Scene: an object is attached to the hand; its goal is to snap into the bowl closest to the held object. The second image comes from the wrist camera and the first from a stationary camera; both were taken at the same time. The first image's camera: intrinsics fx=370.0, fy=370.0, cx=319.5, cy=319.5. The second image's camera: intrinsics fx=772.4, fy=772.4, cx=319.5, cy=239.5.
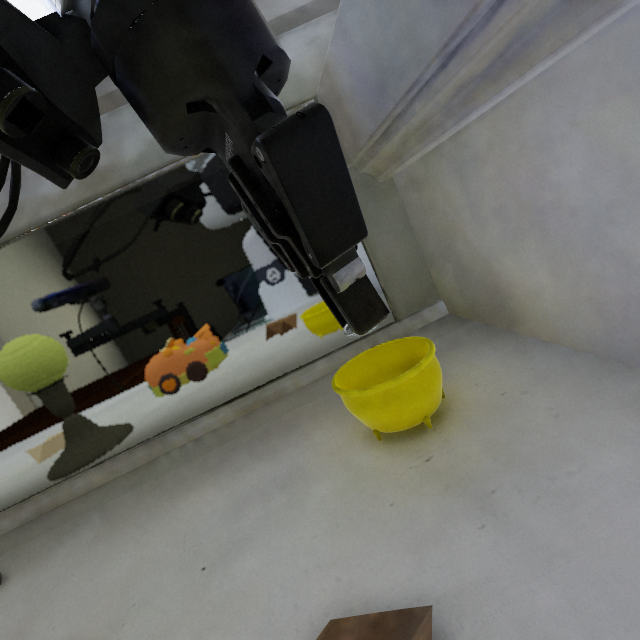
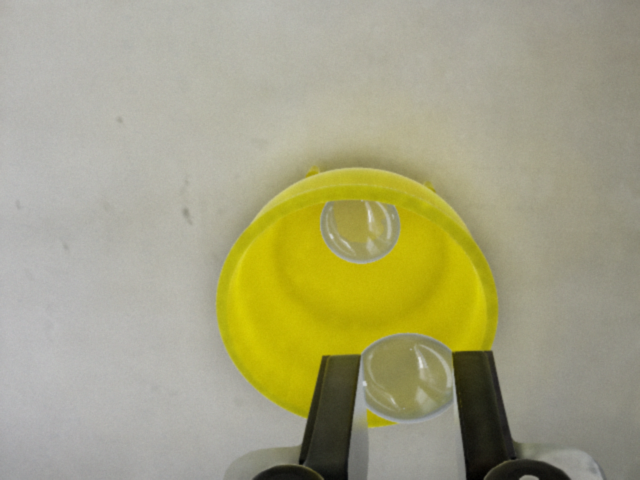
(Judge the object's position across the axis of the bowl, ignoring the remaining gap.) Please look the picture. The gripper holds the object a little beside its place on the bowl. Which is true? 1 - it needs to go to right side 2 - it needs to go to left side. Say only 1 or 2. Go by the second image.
2
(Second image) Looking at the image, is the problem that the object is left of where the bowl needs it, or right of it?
It's right of it.
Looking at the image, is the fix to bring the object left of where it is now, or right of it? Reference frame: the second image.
The fix is to bring it left.
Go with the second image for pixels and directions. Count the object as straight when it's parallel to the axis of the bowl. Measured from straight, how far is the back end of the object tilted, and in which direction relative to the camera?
6.5°, away from the camera
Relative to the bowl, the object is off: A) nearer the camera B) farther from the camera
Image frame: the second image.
A
